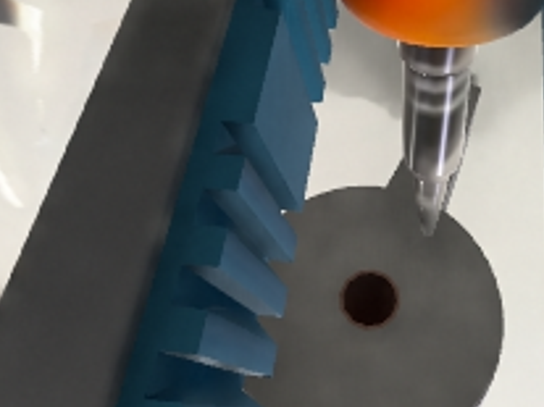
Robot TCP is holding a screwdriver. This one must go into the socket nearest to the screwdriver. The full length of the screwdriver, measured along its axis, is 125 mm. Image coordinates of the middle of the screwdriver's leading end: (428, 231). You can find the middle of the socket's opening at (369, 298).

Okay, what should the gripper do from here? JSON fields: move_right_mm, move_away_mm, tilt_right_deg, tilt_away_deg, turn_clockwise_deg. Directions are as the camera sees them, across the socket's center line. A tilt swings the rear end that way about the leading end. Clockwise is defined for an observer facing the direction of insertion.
{"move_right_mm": -6.2, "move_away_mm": -8.6, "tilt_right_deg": 6, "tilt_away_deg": 1, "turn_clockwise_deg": 0}
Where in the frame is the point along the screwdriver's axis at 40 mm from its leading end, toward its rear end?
(439, 17)
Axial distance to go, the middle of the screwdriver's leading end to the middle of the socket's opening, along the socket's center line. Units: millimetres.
5.6 mm
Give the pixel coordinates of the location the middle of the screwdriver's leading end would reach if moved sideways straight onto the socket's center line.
(373, 276)
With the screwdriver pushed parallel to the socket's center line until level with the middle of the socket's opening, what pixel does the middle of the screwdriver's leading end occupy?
(422, 253)
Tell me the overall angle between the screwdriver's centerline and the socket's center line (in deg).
6°
